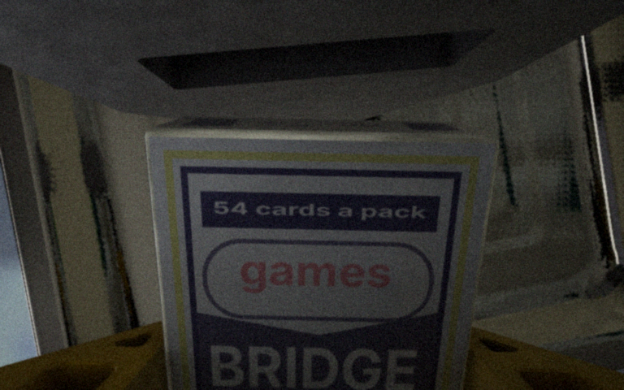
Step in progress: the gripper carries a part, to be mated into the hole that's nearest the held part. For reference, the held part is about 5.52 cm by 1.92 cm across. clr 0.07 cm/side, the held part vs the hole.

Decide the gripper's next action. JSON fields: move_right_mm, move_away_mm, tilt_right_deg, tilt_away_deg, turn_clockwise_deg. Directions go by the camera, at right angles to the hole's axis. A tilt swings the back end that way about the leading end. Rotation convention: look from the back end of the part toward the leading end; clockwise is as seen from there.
{"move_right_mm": 0.1, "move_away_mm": 2.5, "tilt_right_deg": 7, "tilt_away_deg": -15, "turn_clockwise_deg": 2}
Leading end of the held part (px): (320, 124)
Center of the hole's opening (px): (315, 63)
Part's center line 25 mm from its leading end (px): (317, 256)
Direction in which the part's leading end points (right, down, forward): [0.02, -0.96, -0.28]
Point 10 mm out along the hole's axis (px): (320, 118)
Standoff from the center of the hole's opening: 11 mm
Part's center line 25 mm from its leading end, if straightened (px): (333, 267)
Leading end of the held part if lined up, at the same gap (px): (321, 126)
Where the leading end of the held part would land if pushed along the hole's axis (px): (315, 59)
